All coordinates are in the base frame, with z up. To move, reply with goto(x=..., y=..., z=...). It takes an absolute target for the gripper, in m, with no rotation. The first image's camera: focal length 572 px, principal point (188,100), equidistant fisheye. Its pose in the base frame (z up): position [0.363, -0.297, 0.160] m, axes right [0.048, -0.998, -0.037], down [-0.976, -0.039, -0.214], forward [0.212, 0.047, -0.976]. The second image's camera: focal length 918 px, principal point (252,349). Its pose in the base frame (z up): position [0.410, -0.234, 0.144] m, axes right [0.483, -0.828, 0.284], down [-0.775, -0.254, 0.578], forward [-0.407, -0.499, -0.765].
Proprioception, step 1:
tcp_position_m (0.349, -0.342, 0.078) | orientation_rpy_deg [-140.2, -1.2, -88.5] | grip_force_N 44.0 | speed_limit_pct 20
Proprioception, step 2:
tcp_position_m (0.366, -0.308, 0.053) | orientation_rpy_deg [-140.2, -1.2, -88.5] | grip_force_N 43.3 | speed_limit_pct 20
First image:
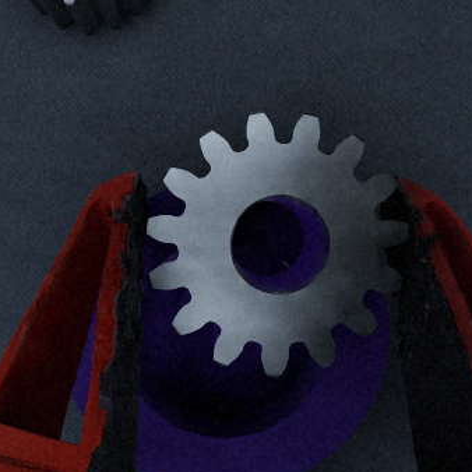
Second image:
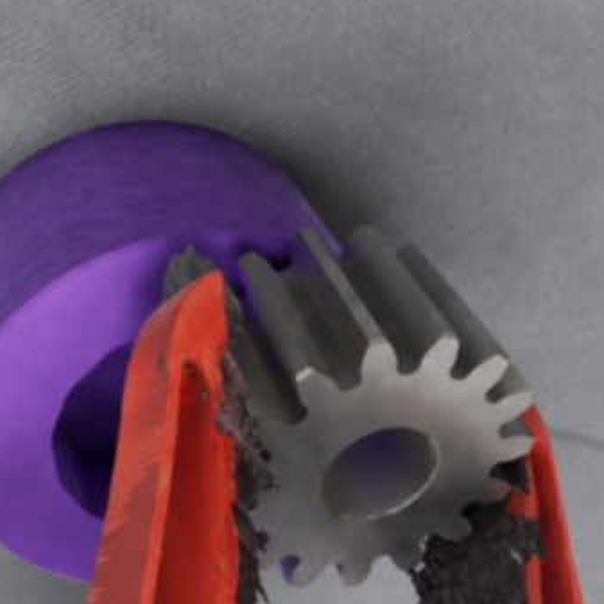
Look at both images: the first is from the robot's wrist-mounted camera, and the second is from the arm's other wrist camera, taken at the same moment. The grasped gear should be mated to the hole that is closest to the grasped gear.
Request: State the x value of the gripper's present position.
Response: 0.366 m
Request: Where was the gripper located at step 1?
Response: (0.349, -0.342, 0.078)
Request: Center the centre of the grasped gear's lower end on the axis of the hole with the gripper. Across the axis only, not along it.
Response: goto(x=0.343, y=-0.301, z=0.053)
